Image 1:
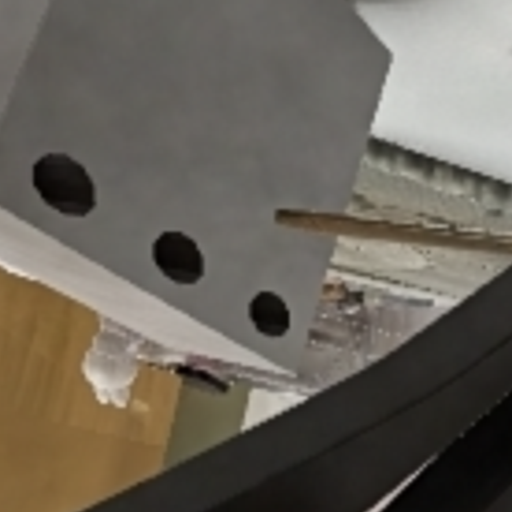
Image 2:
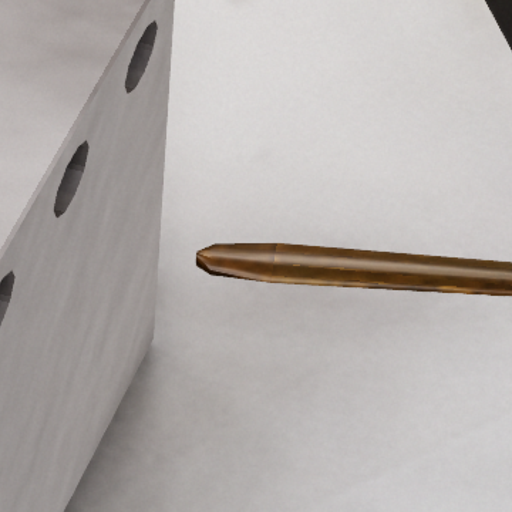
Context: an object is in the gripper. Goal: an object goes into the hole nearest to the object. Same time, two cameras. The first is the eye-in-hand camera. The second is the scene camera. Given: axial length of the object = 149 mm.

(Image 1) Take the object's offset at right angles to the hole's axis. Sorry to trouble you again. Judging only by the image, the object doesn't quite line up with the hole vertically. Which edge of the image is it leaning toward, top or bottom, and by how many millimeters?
Top, 8.0 mm
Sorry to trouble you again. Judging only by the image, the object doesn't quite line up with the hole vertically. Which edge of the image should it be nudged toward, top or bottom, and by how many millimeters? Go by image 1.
Bottom, 8.0 mm
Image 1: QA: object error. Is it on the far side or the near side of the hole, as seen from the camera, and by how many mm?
Far side, 1.7 mm
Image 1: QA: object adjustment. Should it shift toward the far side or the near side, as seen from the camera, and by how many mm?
Near side, 1.7 mm
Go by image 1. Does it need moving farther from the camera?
No.
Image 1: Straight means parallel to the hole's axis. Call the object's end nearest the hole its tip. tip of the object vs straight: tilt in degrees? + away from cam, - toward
+12°
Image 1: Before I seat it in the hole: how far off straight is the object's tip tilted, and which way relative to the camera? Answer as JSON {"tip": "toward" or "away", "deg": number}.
{"tip": "away", "deg": 12}
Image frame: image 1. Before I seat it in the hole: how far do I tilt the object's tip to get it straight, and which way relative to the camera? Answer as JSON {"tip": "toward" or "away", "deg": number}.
{"tip": "toward", "deg": 12}
